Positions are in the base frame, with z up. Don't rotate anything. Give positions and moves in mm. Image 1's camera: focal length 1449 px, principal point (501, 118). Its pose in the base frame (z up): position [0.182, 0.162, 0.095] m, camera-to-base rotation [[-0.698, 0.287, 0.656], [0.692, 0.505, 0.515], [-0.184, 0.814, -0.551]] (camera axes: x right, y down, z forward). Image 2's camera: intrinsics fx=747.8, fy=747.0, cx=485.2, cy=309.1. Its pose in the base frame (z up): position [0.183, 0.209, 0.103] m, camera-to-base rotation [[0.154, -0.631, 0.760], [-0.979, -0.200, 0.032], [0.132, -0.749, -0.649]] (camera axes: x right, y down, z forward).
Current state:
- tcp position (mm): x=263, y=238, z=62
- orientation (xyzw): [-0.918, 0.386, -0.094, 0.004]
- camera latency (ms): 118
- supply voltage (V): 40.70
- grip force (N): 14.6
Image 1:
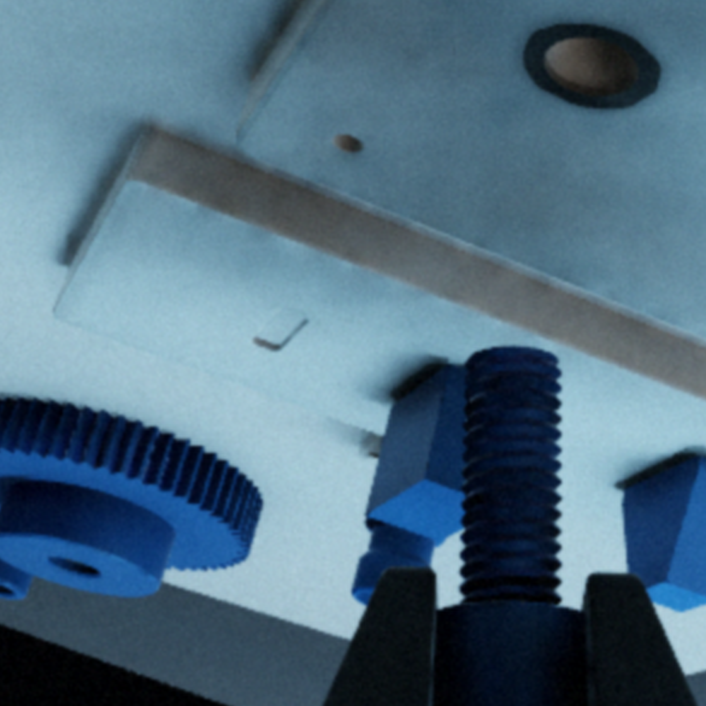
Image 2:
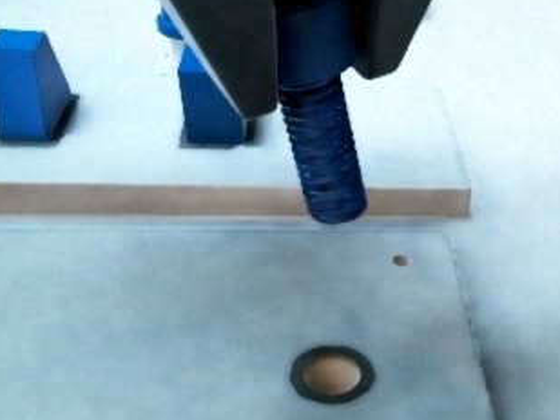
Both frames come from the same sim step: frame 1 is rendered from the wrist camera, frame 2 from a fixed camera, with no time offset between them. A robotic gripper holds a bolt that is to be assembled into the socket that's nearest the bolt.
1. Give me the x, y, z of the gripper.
x=263, y=238, z=62
